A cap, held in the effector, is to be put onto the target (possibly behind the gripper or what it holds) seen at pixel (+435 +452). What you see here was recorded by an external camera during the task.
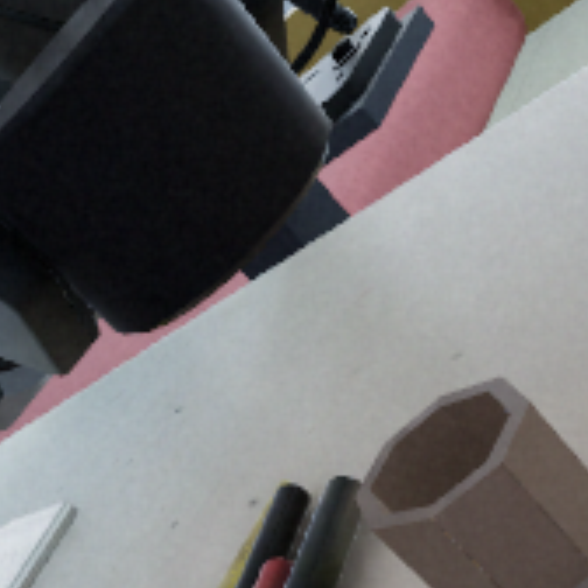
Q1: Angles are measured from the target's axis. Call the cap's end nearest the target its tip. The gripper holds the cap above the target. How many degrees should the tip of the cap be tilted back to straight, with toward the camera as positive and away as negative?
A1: +4°

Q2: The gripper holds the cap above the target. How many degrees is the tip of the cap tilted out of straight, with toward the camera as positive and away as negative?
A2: -4°

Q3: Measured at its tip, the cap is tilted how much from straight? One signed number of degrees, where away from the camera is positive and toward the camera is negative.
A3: +4°

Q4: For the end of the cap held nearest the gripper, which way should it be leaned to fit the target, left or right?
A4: left

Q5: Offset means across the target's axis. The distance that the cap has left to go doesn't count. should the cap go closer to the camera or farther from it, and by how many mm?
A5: closer to the camera, 1.4 mm

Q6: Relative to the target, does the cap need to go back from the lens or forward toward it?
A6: Forward toward the lens, 1.4 mm.

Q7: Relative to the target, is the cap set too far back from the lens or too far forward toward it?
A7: Too far back from the lens, 1.4 mm.
